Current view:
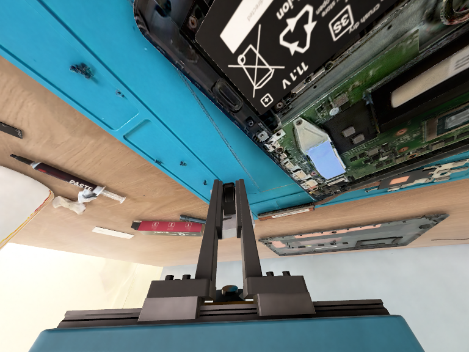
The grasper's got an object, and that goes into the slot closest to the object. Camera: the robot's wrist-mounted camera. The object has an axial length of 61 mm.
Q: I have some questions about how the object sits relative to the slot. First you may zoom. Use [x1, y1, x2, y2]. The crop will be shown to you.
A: [190, 150, 290, 250]
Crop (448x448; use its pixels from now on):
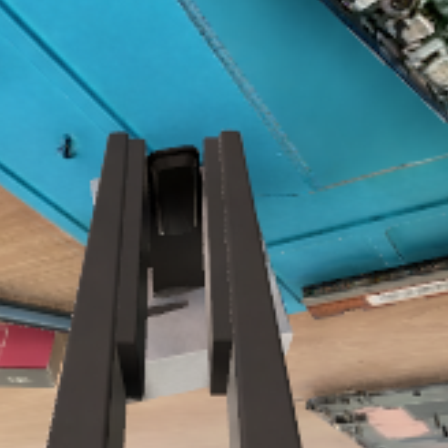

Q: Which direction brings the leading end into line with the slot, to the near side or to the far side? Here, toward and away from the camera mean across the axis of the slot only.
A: Near side

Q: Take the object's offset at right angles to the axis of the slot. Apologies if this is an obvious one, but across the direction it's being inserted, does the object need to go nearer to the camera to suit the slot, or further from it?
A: nearer

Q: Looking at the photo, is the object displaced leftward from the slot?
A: No

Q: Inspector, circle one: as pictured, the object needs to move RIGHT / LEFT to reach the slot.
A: Left

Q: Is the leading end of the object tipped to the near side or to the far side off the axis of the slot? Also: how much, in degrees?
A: Near side, 1 degree
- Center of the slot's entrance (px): (159, 310)
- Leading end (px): (181, 293)
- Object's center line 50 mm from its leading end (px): (175, 184)
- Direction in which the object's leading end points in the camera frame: [0.00, 0.66, 0.75]
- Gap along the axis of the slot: 0.7 mm
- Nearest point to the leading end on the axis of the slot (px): (159, 309)
